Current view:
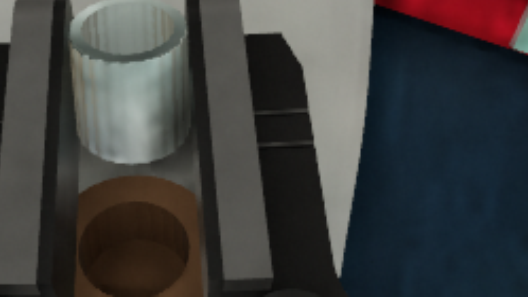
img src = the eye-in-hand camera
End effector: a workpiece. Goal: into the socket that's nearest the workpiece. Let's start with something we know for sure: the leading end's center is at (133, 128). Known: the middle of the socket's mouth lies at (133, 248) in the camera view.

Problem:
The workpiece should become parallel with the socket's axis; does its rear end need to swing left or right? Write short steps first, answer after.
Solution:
Leading end at (133, 128)
10 mm back along its center line: (130, 68)
If it were straight, that would be at (128, 77)
The difference has a component of 2.3 px right
At about 7.6 px/mm, that's 2.3 / 7.6 = 0.3 mm
Its rear end leans asin(0.3 / 10) = 2° that way, so its leading end points left
So: left
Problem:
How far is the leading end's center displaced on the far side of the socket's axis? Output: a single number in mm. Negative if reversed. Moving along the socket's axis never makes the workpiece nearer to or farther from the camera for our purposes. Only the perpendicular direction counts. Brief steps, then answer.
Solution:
Leading end at (133, 128), socket at (133, 248)
Gap along the axis ≈ 21.0 mm
Pushed straight in, it lands at (143, 221)
Its miss has a component of 25.1 px farther from the camera
Scale that way ≈ 5.84 px/mm
Offset = 25.1 / 5.84 = 4.3 mm
So: 4.3
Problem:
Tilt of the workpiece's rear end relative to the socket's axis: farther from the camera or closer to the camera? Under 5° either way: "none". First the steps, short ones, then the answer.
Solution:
Leading end at (133, 128)
10 mm back along its center line: (130, 68)
If it were straight, that would be at (128, 77)
The difference has a component of 9.1 px farther from the camera
At about 5.53 px/mm, that's 9.1 / 5.53 = 1.6 mm
Its rear end leans asin(1.6 / 10) = 9° that way, so its leading end points closer to the camera
So: farther
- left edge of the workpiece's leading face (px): (76, 133)
